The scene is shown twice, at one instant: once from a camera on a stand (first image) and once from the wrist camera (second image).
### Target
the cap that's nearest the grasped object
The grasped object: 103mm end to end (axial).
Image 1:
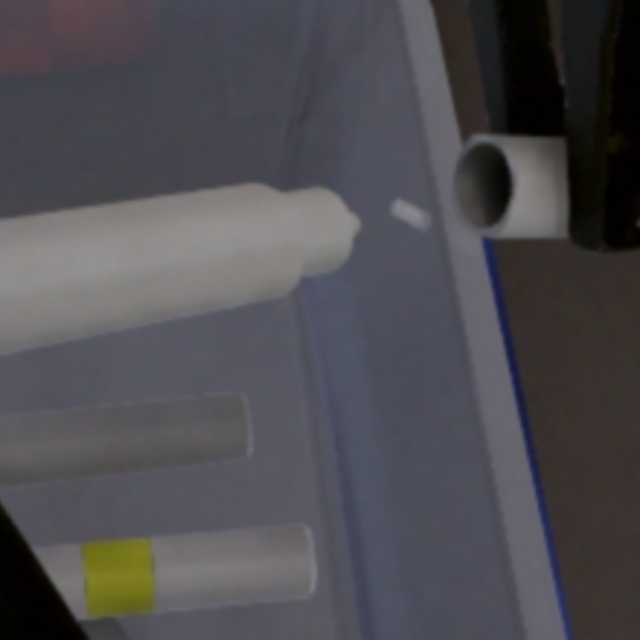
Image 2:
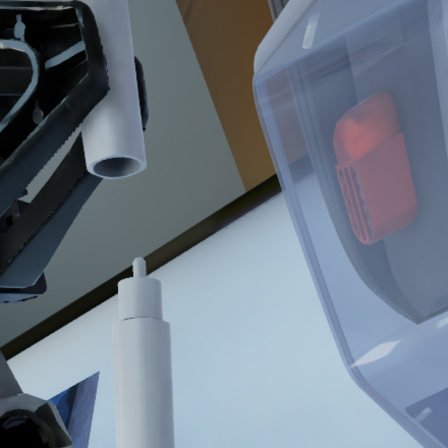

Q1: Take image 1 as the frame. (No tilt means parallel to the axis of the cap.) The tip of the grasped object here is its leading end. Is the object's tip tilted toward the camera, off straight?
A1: No.
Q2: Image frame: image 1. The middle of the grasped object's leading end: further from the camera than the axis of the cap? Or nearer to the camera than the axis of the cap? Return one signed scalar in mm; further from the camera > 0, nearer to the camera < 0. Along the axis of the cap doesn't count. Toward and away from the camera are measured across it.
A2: -1
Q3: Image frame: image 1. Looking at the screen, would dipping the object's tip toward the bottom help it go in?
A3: Yes
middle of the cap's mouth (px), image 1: [484, 185]
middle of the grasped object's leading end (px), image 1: [356, 223]
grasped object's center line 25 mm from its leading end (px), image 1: [207, 250]
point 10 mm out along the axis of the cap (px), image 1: [422, 184]
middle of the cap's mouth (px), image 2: [117, 167]
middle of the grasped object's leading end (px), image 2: [139, 257]
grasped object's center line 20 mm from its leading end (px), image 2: [142, 343]
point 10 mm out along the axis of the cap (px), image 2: [123, 214]
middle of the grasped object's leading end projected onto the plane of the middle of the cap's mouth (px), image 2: [126, 158]
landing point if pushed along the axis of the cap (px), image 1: [486, 224]
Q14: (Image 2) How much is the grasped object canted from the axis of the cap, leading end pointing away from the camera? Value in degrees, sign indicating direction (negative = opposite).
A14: 12
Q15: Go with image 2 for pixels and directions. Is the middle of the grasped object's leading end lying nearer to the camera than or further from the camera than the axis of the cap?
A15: nearer
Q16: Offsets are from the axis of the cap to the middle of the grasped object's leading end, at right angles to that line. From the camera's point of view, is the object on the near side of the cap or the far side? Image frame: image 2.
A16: The near side.
